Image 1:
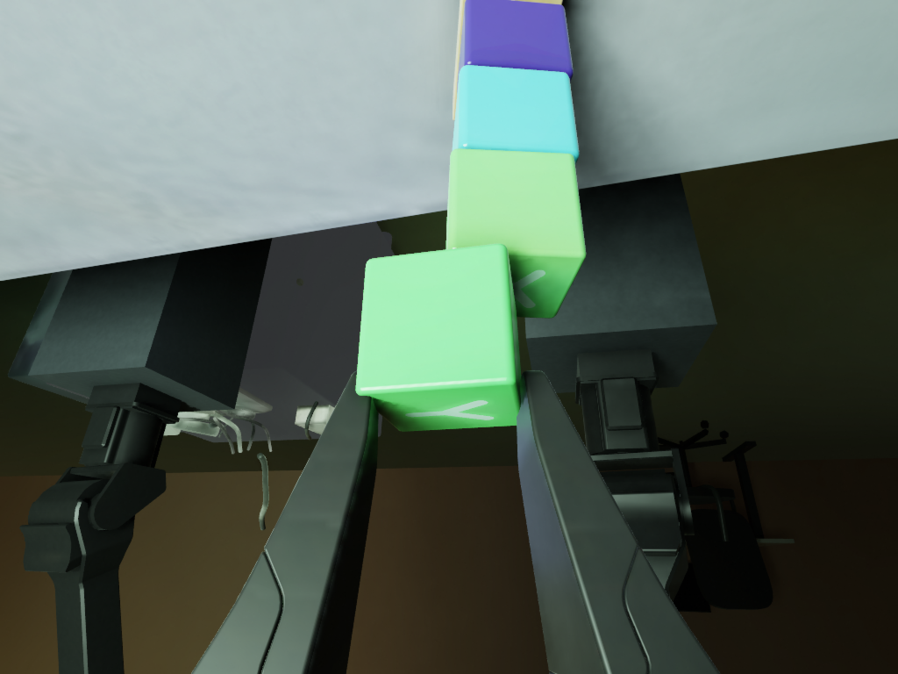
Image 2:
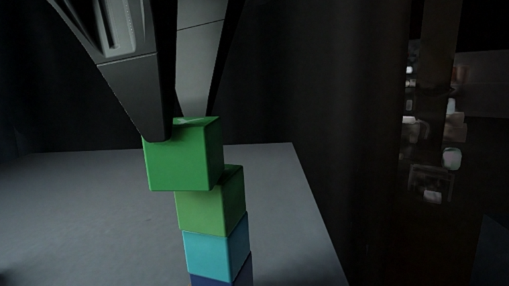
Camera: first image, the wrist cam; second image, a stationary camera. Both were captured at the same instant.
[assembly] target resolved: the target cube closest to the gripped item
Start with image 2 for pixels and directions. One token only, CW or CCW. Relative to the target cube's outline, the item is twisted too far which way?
CCW
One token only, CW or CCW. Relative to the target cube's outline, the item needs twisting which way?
CW
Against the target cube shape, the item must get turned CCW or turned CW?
CW
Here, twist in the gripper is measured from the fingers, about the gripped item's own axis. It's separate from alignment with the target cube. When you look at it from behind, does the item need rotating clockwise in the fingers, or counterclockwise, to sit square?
clockwise
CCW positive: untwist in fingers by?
-13°
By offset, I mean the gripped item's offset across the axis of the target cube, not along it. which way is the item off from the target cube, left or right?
left
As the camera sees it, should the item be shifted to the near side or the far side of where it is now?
the far side
